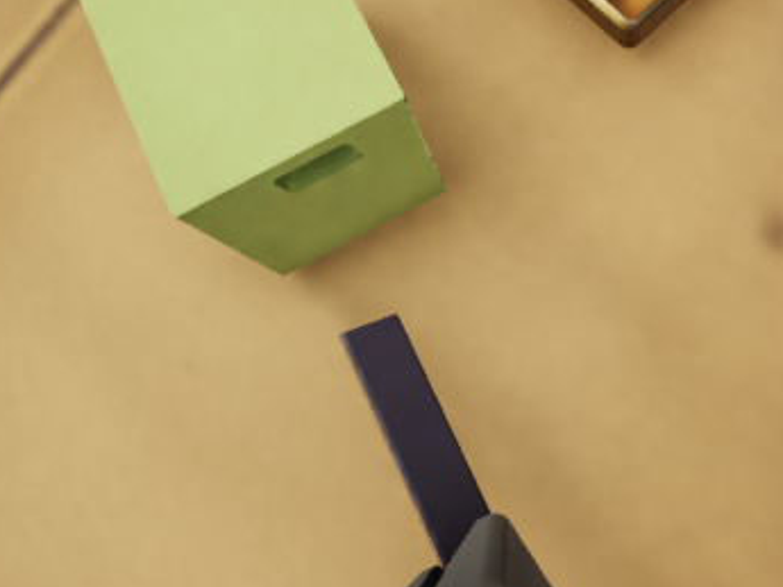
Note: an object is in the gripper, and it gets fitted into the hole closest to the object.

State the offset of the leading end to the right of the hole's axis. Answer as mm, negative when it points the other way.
-3.5
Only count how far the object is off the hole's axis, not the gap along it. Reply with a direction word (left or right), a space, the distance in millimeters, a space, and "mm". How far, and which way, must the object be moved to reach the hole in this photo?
right 3.5 mm
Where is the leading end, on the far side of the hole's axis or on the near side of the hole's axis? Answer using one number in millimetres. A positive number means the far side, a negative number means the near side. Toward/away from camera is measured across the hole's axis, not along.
-2.8
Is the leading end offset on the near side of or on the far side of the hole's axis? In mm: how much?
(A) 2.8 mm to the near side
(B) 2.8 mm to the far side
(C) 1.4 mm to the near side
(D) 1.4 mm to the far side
A
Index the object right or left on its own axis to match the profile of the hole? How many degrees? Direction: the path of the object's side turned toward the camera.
left, 26 deg
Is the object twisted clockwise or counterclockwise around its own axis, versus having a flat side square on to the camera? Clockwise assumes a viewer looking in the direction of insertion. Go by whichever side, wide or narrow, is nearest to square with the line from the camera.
clockwise
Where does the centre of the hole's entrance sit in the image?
(318, 169)
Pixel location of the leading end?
(367, 323)
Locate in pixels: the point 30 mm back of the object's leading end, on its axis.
(455, 520)
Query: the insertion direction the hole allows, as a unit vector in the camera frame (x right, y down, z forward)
[-0.44, -0.86, 0.26]
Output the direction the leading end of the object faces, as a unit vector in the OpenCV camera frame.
[-0.43, -0.86, 0.28]
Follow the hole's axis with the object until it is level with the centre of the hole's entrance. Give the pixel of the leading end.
(295, 172)
